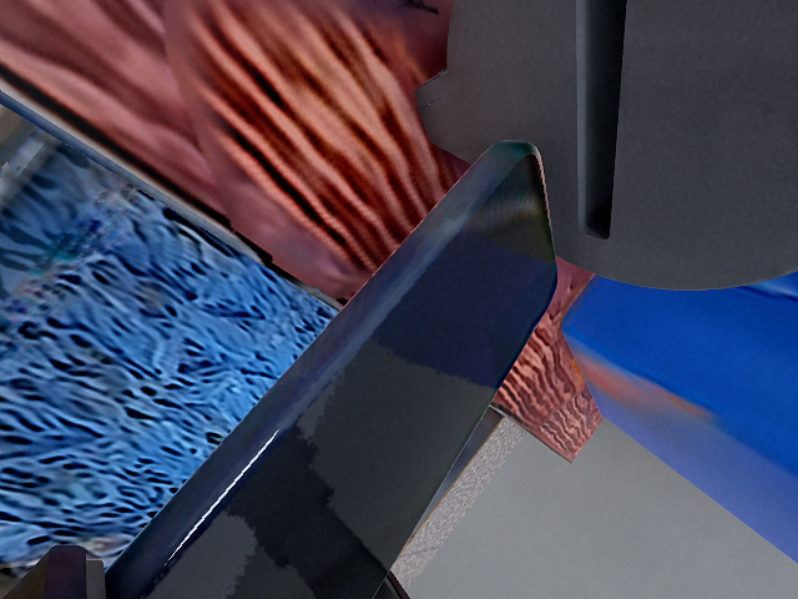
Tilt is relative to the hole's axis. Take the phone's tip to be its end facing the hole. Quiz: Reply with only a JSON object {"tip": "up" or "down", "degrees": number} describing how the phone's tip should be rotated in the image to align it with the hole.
{"tip": "down", "degrees": 10}
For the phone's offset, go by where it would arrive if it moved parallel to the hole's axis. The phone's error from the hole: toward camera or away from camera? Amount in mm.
Away from camera, 19.8 mm.
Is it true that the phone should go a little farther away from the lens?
No
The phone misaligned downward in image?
Yes
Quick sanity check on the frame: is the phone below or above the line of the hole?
Below
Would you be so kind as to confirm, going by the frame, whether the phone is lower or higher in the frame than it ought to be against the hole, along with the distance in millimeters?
Lower, 6.2 mm
